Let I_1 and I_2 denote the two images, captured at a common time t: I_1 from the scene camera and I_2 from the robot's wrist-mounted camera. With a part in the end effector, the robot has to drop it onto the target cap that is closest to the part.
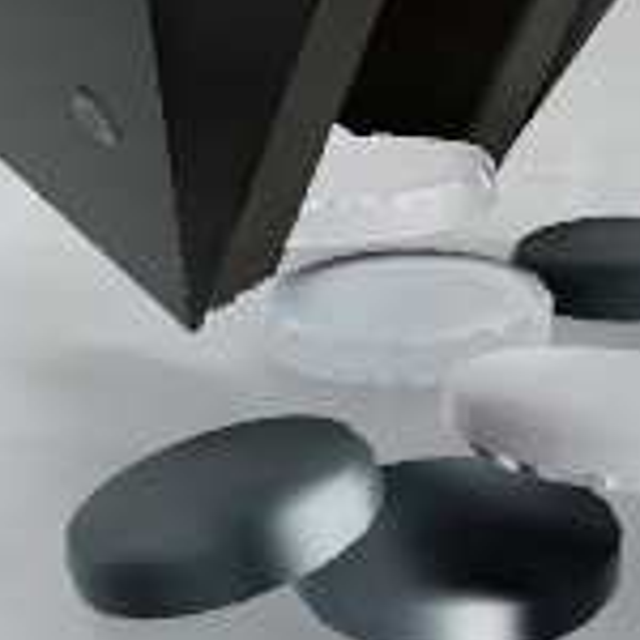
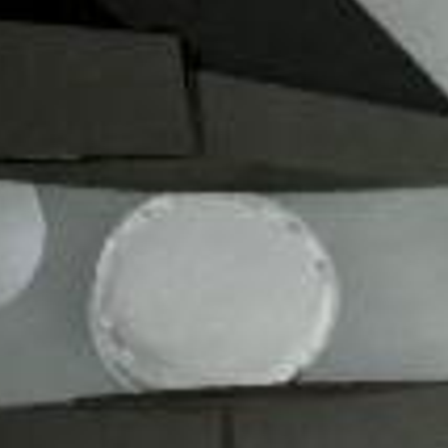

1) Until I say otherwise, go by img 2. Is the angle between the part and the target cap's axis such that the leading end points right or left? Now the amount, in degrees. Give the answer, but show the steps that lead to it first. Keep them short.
Leading end at (221, 291)
10 mm back along its center line: (214, 295)
If it were straight, that would be at (206, 294)
The difference has a component of 7.9 px right
At about 13.06 px/mm, that's 7.9 / 13.06 = 0.6 mm
Its tail end leans asin(0.6 / 10) = 3° that way, so its leading end points left
Final answer: 3 degrees left
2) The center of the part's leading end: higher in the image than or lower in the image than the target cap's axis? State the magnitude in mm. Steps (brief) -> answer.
Leading end at (221, 291), target cap at (205, 318)
Gap along the axis ≈ 6.1 mm
Pushed straight on, it lands at (230, 289)
Its miss has a component of 28.0 px toward the top of the picture
Scale that way ≈ 10.45 px/mm
Offset = 28.0 / 10.45 = 2.7 mm
Final answer: 2.7 mm higher
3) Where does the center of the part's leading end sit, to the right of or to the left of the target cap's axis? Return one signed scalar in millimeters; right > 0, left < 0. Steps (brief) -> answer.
Leading end at (221, 291), target cap at (205, 318)
Gap along the axis ≈ 6.1 mm
Pushed straight on, it lands at (230, 289)
Its miss has a component of 27.9 px right
Scale that way ≈ 11.9 px/mm
Offset = 27.9 / 11.9 = 2.3 mm
Final answer: +2.3
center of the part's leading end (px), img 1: (347, 206)
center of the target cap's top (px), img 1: (404, 290)
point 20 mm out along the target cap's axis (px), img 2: (170, 327)
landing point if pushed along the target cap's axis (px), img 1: (350, 295)
